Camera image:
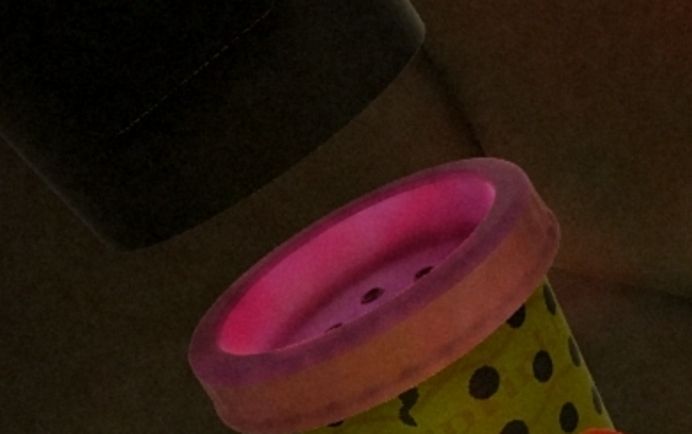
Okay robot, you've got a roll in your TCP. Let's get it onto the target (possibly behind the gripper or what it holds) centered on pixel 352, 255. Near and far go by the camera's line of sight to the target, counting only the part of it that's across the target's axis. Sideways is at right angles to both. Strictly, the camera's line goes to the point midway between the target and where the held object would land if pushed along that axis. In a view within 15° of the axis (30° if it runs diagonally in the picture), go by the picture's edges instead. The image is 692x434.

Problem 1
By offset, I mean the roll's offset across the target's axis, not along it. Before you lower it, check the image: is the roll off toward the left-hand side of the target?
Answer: Yes
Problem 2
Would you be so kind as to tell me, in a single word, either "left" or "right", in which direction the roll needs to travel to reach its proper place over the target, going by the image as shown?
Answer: right
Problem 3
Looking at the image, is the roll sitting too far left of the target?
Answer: Yes
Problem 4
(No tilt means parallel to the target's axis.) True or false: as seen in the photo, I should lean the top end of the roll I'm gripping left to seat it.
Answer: False
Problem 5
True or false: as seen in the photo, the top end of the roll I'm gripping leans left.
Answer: True
